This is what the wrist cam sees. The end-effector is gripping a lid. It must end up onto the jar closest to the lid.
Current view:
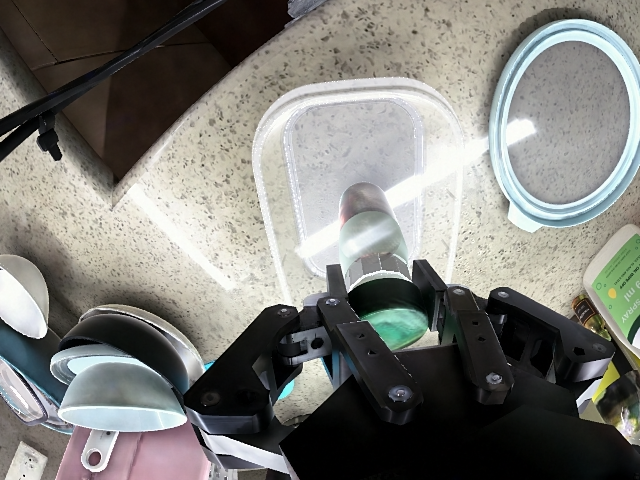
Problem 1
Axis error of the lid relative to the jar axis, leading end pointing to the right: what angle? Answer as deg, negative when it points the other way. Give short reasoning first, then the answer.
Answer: Leading end at (381, 304)
10 mm back along its center line: (384, 321)
If it were straight, that would be at (384, 319)
The difference has a component of 0.4 px to the right
At about 2.09 px/mm, that's 0.4 / 2.09 = 0.2 mm
Its rear end leans asin(0.2 / 10) = 1° that way, so its leading end points to the left
So: -1
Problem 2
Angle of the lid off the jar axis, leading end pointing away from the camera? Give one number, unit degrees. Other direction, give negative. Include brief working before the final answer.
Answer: If it were straight, the lid would be seen about 46° from end-on
It's seen about 54° from end-on
Its rear end leans 54 - 46 = 8° further from the camera, so its leading end points nearer to the camera
So: -8
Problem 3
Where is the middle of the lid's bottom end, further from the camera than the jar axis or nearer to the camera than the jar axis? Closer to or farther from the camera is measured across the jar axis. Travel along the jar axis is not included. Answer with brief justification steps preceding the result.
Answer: Leading end at (381, 304), jar at (381, 297)
Gap along the axis ≈ 8.5 mm
Pushed straight on, it lands at (379, 293)
Its miss has a component of 4.1 px nearer to the camera
Scale that way ≈ 1.38 px/mm
Offset = 4.1 / 1.38 = 3.0 mm
So: nearer
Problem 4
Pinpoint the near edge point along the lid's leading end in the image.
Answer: (376, 278)
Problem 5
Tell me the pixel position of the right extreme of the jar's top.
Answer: (414, 290)
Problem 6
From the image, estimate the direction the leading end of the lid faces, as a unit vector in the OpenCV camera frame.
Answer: [-0.04, -0.67, 0.74]
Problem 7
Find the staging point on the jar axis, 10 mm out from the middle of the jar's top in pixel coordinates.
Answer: (383, 310)
